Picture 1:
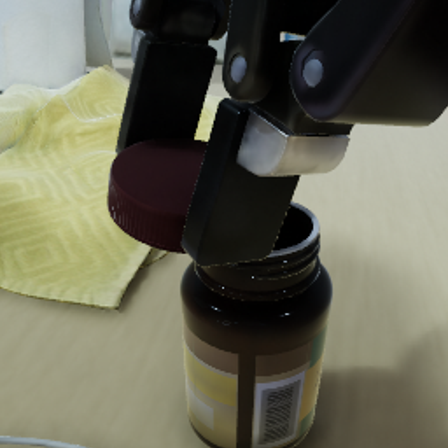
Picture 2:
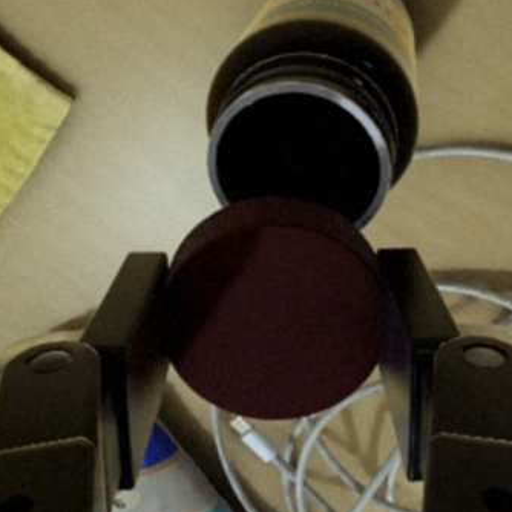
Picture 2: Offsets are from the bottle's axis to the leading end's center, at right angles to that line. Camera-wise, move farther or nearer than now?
Nearer

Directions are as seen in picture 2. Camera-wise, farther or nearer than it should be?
Farther

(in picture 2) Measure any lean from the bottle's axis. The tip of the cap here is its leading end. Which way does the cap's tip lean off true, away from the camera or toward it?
Away

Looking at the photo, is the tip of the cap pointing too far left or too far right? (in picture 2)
It's pointing too far left.
